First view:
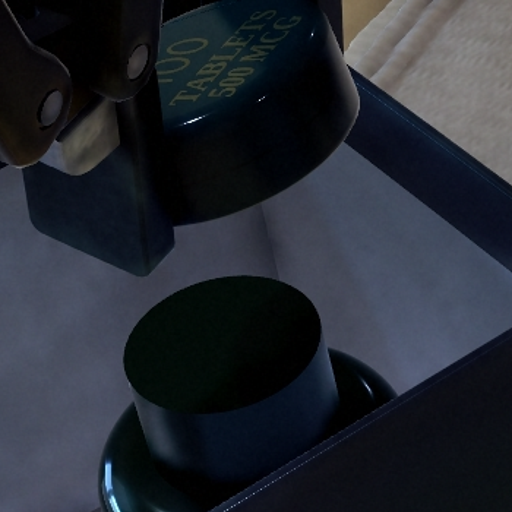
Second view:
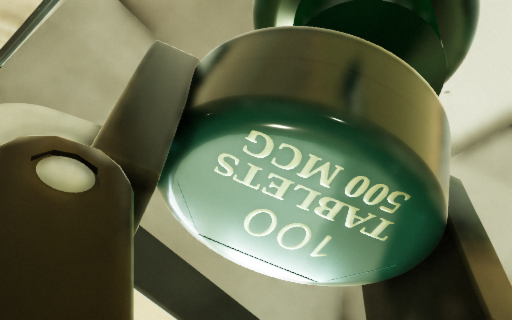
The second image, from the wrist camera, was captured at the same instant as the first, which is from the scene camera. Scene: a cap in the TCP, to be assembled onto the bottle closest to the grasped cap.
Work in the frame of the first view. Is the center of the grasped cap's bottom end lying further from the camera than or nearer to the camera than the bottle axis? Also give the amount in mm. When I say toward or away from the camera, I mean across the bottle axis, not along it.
further, 5.5 mm
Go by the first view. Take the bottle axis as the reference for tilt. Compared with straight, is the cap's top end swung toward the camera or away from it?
The top end is swung away from the camera.
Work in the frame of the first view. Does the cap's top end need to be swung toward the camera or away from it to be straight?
The top end needs to be swung toward the camera.
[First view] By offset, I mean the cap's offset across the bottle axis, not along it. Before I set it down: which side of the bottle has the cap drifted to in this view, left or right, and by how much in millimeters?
Right, 9.5 millimeters
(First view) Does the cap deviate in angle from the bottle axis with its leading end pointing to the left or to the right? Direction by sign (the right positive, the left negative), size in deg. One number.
10
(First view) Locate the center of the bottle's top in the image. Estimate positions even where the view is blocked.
[221, 342]
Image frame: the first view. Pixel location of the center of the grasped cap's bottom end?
[236, 149]
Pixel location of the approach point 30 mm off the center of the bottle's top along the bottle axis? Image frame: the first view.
[180, 192]
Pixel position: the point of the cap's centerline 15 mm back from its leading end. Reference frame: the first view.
[196, 64]
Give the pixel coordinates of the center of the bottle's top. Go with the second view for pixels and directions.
[363, 74]
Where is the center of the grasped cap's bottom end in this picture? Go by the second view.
[312, 131]
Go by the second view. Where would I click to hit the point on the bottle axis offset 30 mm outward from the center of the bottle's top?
[364, 170]
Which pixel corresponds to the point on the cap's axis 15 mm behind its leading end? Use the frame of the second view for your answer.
[290, 212]
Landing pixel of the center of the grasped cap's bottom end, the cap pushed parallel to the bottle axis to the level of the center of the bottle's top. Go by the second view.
[322, 38]
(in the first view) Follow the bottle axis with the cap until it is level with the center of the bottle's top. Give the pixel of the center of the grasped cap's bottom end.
[276, 304]
